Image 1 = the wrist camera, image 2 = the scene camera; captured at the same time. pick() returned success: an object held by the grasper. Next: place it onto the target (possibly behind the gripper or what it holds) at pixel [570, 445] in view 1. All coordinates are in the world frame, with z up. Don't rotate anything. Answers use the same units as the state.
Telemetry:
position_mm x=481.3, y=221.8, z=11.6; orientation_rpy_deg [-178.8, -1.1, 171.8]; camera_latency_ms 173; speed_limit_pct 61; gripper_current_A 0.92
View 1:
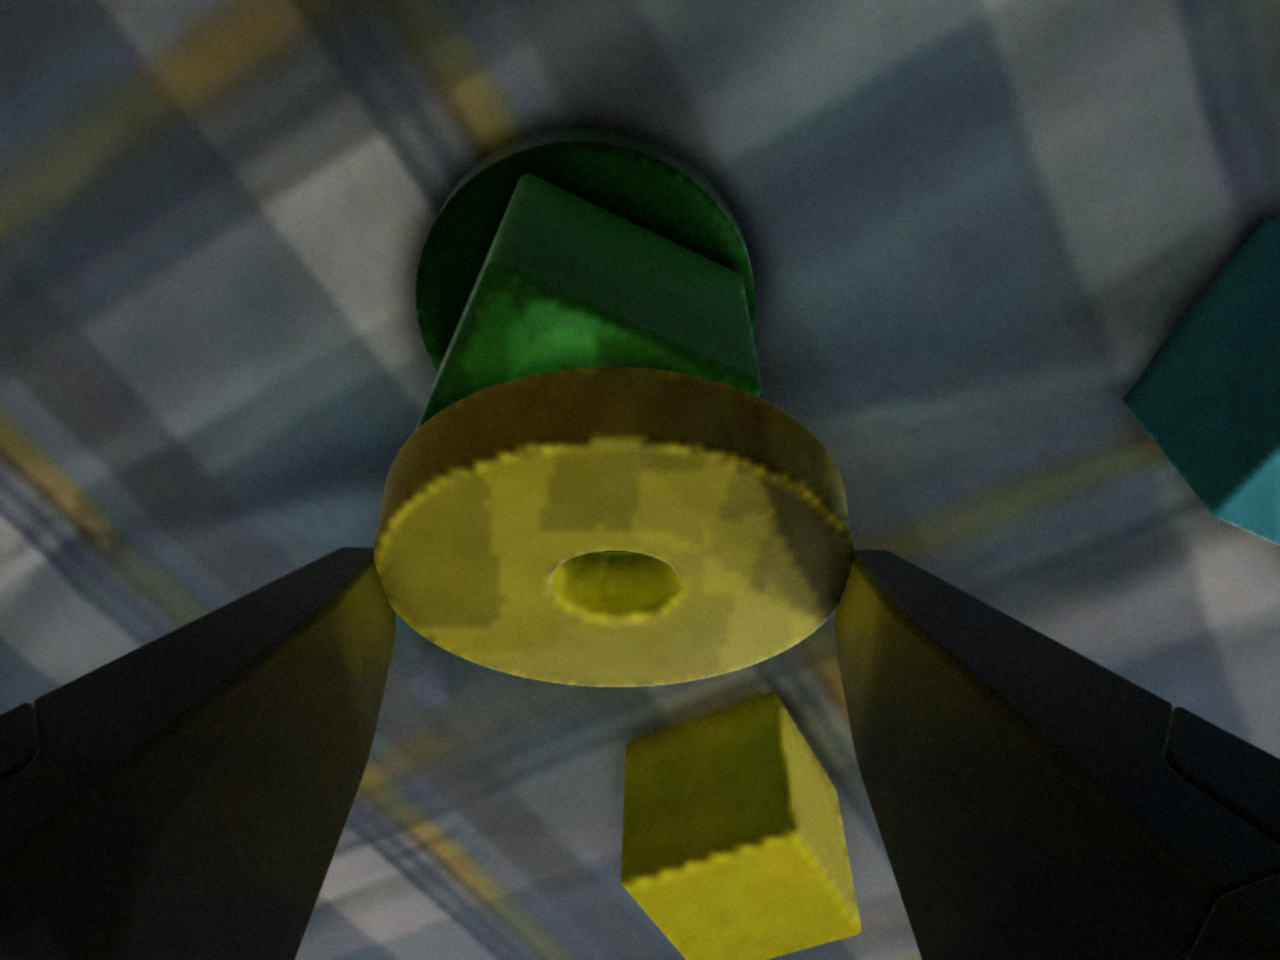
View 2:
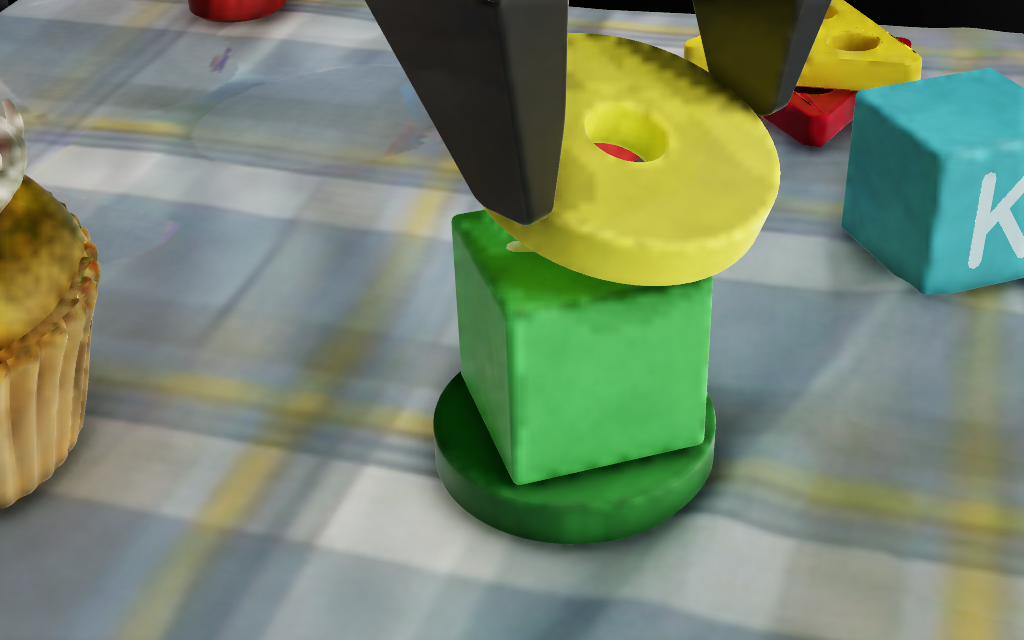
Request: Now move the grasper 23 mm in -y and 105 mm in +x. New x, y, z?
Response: x=586.3, y=198.8, z=11.6

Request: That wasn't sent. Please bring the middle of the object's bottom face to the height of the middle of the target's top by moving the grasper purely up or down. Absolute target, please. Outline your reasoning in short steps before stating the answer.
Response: Now at x=481.3, y=221.8, z=11.6
Move by x=0.0, y=0.0, z=-9.9
x: 481.3 + 0.0 = 481.3
y: 221.8 + 0.0 = 221.8
z: 11.6 - 9.9 = 1.7
=> x=481.3, y=221.8, z=1.7
